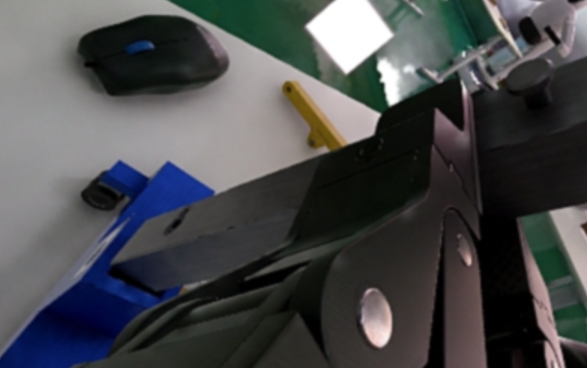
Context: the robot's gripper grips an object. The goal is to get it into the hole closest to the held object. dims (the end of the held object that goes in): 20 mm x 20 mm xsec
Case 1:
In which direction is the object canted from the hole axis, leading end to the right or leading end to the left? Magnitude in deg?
left, 7.8°
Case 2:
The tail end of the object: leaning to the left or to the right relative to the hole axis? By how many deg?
right, 7.8°
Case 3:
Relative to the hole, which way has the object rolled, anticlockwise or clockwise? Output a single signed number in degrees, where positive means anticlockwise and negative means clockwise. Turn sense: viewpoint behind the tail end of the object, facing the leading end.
-1.2
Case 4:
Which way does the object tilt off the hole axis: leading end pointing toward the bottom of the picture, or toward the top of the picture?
up
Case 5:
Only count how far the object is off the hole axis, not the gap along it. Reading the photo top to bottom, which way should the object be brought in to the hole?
Toward the top
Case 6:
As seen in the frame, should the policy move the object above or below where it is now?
Above
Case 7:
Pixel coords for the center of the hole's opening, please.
(150, 262)
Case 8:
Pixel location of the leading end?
(151, 255)
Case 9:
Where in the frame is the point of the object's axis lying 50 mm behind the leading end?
(235, 231)
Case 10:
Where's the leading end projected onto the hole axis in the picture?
(164, 253)
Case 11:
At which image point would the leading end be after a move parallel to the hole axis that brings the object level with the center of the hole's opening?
(137, 264)
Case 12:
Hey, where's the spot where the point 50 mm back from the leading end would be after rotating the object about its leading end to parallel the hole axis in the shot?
(225, 204)
